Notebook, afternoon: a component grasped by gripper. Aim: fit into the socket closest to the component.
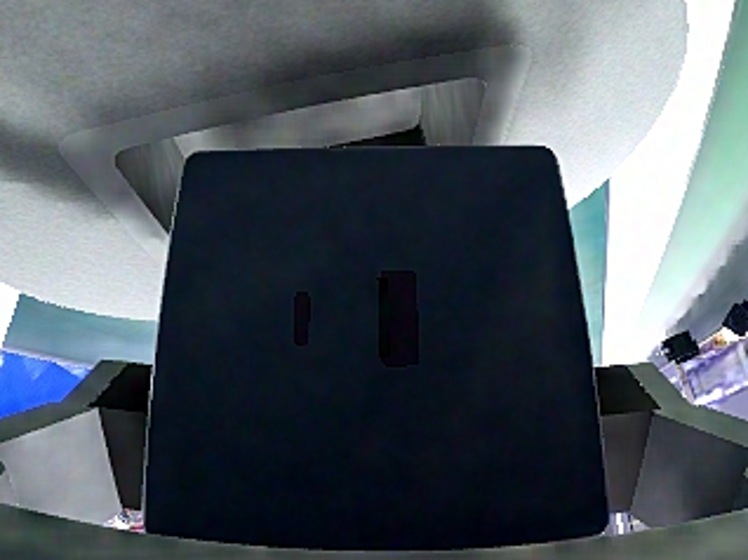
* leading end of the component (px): (372, 223)
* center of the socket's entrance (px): (315, 199)
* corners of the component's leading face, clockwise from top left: (189, 142), (549, 136), (493, 274), (255, 279)
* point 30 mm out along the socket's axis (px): (349, 351)
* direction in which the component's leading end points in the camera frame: [-0.03, -0.85, 0.52]
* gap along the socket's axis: 7.5 mm
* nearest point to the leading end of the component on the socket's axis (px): (323, 234)
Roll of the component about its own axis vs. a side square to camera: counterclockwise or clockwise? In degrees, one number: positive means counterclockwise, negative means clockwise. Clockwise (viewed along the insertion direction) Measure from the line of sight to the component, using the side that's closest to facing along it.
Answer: 1
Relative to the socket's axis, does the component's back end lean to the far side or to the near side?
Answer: near side
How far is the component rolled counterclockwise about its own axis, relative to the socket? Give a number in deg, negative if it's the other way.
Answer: 0
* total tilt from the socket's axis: 13°
